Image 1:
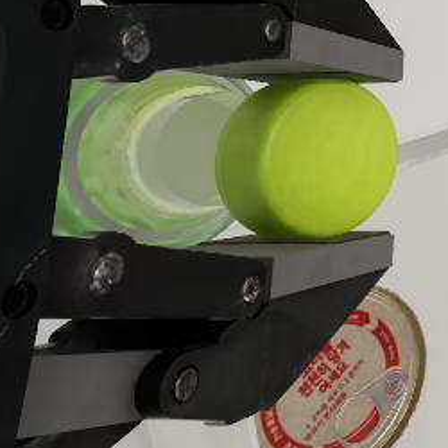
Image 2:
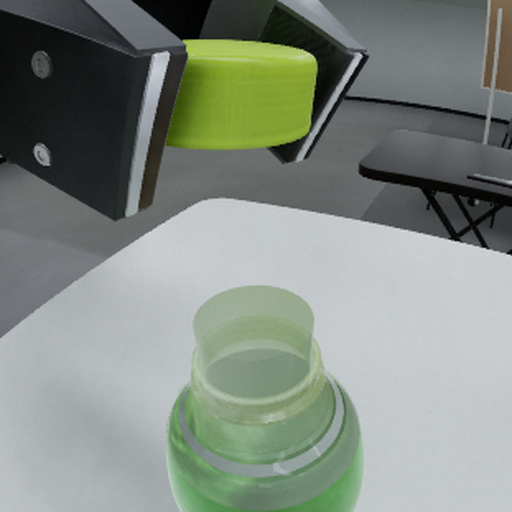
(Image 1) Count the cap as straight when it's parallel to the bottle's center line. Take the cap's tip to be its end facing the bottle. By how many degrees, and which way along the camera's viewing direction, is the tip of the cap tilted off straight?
9° toward the camera
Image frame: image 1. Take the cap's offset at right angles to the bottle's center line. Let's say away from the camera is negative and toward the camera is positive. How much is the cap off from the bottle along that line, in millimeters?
+3.3 mm
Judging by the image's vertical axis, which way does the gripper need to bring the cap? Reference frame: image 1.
Up
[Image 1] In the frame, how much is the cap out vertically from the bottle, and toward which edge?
2.5 mm, toward the bottom edge
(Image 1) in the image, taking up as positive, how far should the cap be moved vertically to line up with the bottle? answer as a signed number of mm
+2.5 mm
